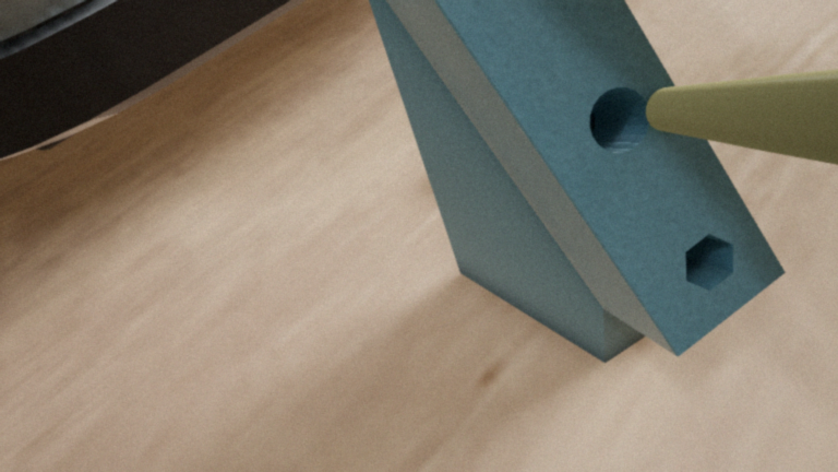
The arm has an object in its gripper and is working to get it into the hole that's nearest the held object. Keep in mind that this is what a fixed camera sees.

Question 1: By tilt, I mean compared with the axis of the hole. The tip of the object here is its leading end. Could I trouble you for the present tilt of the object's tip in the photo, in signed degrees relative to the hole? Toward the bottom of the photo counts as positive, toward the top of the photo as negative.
-4°
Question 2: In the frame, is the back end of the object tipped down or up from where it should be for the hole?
down
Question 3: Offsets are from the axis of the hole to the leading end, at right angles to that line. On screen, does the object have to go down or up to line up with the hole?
Down
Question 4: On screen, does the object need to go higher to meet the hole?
No
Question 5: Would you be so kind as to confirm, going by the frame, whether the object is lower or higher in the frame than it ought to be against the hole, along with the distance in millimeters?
Higher, 1.6 mm
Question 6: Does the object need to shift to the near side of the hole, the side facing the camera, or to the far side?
near
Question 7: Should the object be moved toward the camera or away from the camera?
toward the camera
